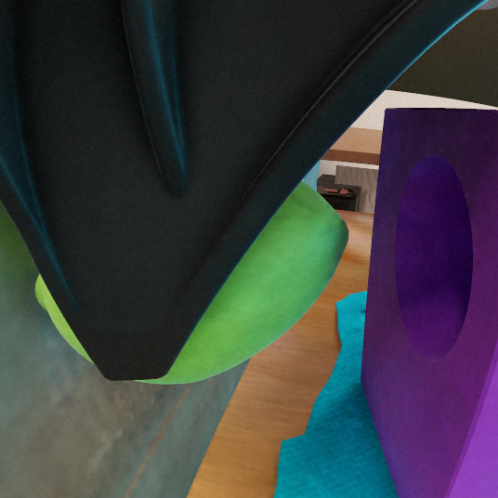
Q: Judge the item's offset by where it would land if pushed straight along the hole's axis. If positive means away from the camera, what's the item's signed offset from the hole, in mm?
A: +2.1 mm
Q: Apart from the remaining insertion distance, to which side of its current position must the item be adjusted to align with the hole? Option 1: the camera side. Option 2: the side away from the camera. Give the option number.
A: 1
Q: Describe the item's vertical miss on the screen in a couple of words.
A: Too far up
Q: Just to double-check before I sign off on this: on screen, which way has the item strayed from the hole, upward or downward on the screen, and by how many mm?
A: Upward, 5.2 mm
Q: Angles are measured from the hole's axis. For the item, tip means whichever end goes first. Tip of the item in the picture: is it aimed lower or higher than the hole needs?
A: higher
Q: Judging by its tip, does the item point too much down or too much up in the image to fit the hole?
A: up
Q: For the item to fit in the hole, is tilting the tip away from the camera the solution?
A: Yes
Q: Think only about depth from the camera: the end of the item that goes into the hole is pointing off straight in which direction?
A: Toward the camera
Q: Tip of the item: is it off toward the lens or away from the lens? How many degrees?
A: Toward the lens, 4.3°
